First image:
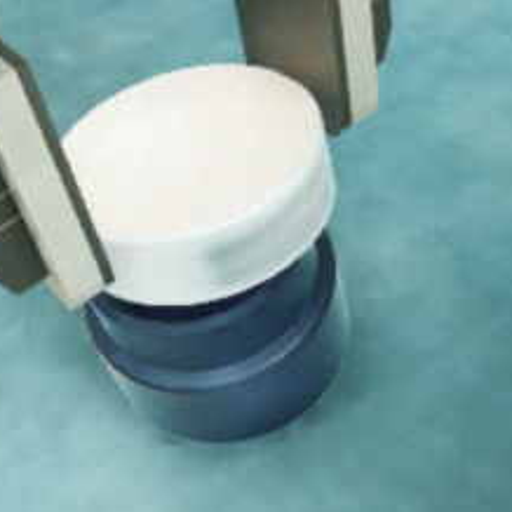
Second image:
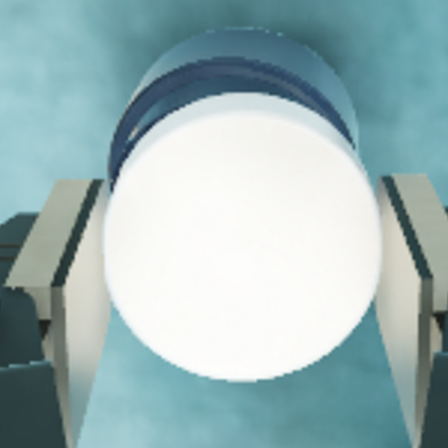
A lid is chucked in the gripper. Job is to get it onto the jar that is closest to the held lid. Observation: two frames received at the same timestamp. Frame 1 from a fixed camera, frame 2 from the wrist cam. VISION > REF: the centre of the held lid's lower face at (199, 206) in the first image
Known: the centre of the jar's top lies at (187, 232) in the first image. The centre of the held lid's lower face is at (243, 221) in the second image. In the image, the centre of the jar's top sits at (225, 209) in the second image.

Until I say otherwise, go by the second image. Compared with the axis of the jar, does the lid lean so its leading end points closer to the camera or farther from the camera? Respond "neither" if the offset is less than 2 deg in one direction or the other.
Farther

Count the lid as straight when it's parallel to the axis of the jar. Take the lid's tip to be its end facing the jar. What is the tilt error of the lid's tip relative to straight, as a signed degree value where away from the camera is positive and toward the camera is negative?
+9°

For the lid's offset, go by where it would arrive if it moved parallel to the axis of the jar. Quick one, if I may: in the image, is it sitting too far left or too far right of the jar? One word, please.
right

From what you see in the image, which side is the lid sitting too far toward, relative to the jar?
The right

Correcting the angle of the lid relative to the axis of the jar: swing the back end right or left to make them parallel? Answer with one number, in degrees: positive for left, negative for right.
4
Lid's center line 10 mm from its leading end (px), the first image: (182, 154)
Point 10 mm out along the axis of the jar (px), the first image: (170, 190)
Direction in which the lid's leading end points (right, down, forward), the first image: [0.27, 0.74, 0.61]
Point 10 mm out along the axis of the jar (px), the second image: (217, 239)
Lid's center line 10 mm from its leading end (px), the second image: (243, 244)
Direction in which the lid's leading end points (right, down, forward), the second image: [-0.05, -0.18, 0.98]
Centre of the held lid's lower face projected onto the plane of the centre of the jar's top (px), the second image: (245, 211)
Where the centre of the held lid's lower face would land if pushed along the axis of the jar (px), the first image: (205, 220)

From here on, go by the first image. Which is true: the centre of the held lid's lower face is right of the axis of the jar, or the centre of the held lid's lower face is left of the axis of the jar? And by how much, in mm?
3.1 mm right

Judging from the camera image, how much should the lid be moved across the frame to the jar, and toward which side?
3.1 mm toward the left
